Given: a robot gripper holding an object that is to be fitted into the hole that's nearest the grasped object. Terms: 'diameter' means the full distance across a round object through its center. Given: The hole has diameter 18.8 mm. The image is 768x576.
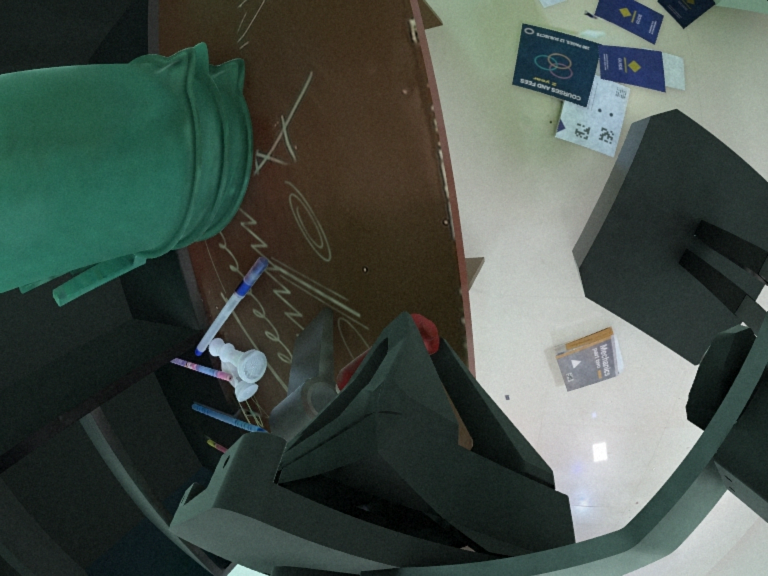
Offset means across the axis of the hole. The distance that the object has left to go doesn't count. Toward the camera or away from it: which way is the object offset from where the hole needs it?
Away

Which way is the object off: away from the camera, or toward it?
away

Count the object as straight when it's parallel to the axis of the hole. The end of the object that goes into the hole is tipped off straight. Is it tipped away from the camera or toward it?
away

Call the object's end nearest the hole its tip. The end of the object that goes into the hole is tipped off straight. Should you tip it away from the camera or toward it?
toward
